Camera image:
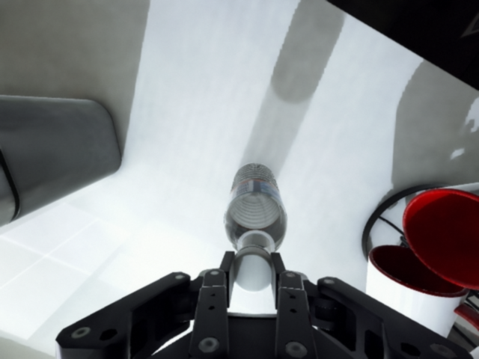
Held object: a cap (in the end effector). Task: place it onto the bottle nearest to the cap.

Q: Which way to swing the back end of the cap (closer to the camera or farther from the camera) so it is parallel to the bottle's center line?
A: farther
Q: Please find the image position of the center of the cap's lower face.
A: (252, 264)
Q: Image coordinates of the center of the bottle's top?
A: (255, 247)
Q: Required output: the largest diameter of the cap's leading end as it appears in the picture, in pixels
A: 40 px
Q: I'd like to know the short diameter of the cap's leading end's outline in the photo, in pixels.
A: 38 px
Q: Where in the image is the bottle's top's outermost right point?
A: (275, 247)
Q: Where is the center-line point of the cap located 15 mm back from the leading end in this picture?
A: (252, 273)
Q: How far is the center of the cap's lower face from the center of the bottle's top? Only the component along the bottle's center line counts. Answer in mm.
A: 20 mm
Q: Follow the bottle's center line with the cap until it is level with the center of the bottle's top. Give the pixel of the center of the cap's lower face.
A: (252, 248)
